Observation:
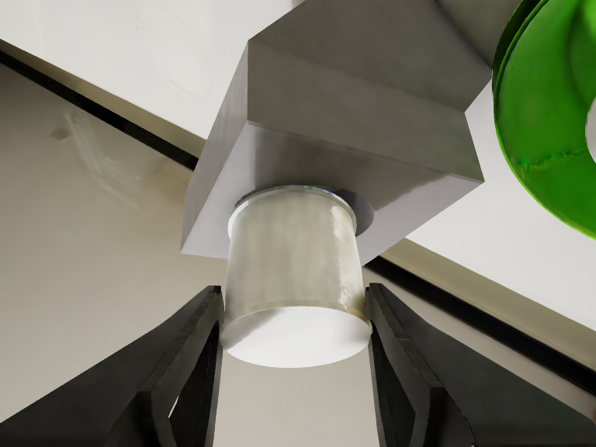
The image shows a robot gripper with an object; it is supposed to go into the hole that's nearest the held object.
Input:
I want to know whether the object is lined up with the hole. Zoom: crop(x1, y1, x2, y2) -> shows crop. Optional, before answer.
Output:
crop(150, 130, 440, 420)
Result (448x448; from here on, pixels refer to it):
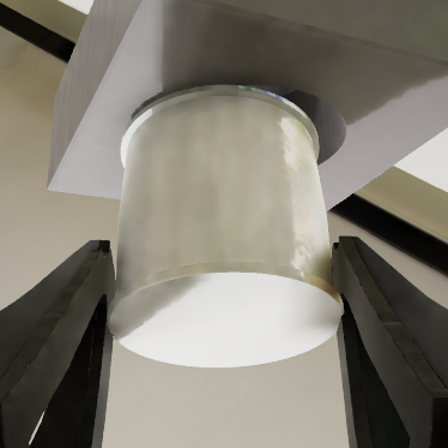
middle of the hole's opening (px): (242, 141)
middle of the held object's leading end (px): (220, 150)
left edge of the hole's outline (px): (139, 147)
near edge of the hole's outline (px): (241, 85)
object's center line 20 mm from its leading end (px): (222, 219)
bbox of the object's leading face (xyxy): [121, 83, 318, 204]
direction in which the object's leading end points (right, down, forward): [-0.03, -0.79, 0.62]
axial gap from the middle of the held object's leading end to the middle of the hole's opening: 4.4 mm
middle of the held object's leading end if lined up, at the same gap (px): (243, 157)
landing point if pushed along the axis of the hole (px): (219, 134)
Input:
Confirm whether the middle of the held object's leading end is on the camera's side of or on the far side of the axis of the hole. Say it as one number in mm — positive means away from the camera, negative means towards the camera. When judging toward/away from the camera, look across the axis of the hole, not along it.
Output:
-4.4
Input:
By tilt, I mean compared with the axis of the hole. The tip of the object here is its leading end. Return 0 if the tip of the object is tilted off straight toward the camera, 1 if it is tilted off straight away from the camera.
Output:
1
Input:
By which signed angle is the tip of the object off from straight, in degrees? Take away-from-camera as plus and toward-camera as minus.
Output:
+10°
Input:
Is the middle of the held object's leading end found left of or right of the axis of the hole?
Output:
left
